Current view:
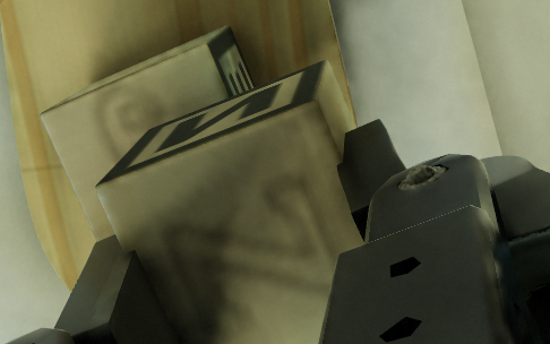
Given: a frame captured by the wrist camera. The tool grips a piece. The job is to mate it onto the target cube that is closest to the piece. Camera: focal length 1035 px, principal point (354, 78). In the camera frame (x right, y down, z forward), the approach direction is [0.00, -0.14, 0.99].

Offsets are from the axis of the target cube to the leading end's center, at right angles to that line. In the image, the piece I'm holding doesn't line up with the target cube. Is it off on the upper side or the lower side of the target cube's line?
lower
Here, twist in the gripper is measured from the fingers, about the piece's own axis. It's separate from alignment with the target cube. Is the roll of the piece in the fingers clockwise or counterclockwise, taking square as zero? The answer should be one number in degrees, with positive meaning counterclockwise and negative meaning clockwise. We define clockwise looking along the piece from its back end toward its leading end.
-1.4
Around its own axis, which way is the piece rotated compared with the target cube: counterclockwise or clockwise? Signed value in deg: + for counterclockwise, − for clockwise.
-1.3
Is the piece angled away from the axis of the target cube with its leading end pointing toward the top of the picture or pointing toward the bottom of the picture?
up
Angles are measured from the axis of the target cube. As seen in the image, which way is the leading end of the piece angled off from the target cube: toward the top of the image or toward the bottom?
top
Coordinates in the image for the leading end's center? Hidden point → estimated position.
(274, 182)
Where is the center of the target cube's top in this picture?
(158, 162)
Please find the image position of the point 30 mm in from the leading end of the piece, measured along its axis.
(255, 249)
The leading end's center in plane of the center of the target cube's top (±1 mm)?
no
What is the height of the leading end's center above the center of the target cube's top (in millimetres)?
6.4 mm
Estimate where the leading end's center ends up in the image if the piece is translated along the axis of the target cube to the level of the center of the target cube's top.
(277, 173)
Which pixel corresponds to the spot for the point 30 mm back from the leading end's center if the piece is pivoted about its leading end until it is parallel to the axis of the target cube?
(255, 240)
